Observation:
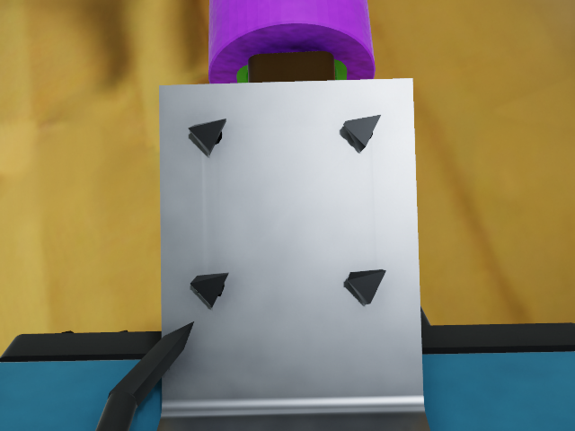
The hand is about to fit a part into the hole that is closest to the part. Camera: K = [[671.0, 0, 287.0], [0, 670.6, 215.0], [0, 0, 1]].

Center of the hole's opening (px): (292, 79)
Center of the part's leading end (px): (291, 62)
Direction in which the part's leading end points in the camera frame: [-0.02, -0.95, 0.30]
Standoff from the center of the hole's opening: 2.4 mm
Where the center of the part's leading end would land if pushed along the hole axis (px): (290, 55)
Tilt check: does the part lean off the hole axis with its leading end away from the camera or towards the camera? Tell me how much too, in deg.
Towards, 8°
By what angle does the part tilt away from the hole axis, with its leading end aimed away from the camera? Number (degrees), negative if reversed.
-8
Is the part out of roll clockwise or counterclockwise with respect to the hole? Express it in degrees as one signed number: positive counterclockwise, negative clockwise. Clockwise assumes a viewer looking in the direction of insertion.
0
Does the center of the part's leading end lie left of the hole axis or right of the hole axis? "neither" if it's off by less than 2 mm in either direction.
neither
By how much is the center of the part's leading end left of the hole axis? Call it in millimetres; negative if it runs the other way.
0.0
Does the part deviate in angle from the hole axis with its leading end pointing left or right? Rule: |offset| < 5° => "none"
none
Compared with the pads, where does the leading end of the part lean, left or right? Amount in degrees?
Left, 1°
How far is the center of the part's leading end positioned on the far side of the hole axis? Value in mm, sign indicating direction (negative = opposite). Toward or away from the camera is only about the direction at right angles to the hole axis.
-10.9
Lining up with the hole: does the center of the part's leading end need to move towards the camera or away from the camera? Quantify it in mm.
Away, 10.9 mm
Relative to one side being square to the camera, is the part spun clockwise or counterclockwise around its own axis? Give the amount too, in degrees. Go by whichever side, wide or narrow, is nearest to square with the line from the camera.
Counterclockwise, 1°
